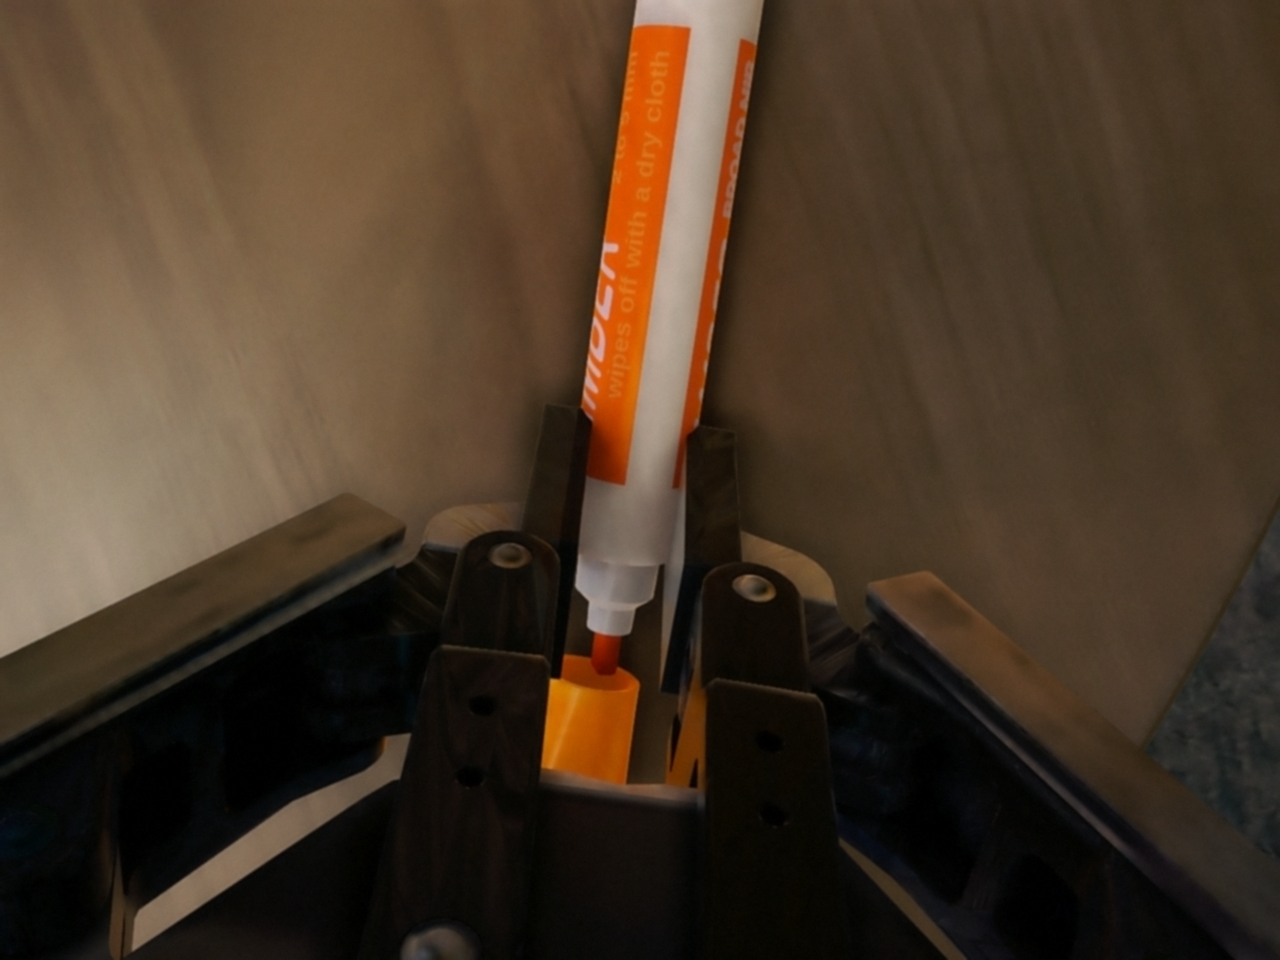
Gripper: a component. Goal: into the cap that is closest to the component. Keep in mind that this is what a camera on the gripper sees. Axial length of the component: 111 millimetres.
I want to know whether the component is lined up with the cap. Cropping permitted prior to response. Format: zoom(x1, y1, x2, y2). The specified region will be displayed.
zoom(500, 500, 750, 750)
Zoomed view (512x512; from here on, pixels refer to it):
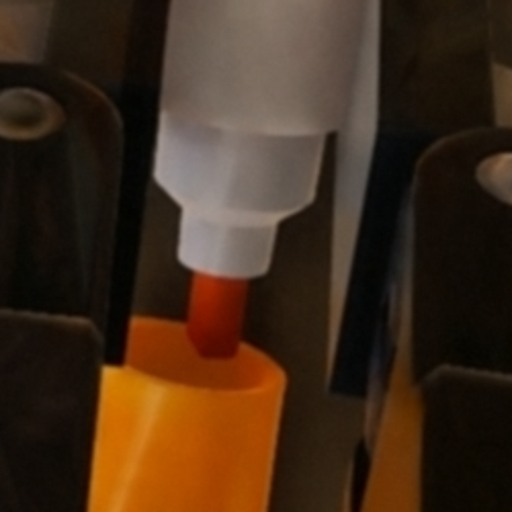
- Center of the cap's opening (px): (185,354)
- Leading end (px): (210,350)
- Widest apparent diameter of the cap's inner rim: 170 px
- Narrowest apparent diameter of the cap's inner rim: 53 px
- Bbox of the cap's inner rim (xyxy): [102, 323, 267, 387]
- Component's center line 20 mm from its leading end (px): (247,95)
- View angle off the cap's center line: 72°
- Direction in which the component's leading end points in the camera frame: [-0.14, 0.97, 0.19]
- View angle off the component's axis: 70°
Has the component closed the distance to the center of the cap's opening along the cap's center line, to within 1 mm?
Yes
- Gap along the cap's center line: 1 mm
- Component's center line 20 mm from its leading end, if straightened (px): (272,97)
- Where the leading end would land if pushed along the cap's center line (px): (208,357)
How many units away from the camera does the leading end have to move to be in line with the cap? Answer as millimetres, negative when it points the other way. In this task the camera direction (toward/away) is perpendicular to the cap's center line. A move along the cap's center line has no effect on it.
-1
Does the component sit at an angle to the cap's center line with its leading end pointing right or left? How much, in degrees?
Right, 5°
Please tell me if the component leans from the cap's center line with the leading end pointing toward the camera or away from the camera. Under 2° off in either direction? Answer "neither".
Away
